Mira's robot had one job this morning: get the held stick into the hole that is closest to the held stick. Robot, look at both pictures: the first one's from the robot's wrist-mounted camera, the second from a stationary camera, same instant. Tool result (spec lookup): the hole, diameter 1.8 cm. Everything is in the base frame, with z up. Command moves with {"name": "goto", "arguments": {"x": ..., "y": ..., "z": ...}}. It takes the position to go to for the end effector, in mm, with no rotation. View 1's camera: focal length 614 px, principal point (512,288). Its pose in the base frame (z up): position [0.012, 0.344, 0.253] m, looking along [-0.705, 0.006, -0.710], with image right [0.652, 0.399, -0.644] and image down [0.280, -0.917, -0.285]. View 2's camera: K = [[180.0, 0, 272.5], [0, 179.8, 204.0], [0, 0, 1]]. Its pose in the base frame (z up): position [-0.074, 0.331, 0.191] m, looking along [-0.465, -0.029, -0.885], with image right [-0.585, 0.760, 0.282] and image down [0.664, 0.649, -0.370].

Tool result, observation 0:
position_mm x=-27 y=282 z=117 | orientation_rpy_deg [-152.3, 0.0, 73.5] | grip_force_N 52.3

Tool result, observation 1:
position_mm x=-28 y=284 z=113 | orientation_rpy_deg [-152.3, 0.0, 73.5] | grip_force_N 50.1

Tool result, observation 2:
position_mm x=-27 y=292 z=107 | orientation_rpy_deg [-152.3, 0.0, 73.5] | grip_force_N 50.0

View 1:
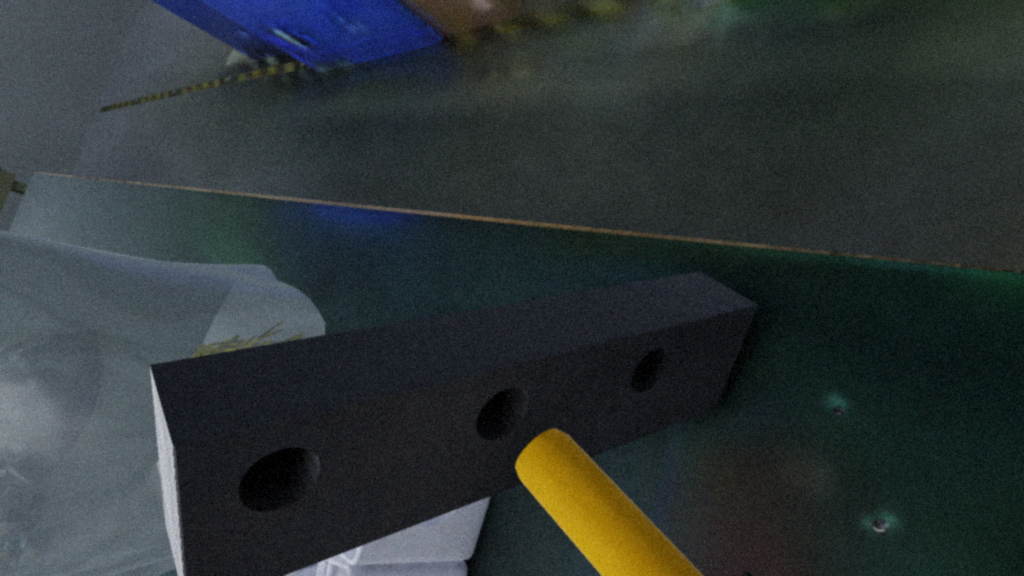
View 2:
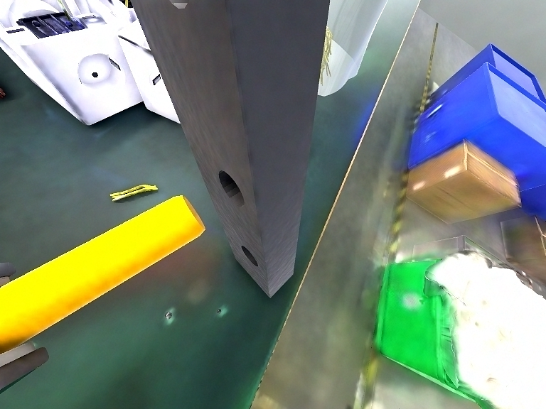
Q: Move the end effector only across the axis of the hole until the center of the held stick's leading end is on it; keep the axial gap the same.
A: {"name": "goto", "arguments": {"x": -27, "y": 291, "z": 105}}
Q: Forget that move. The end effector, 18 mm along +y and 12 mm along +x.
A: {"name": "goto", "arguments": {"x": -15, "y": 310, "z": 107}}
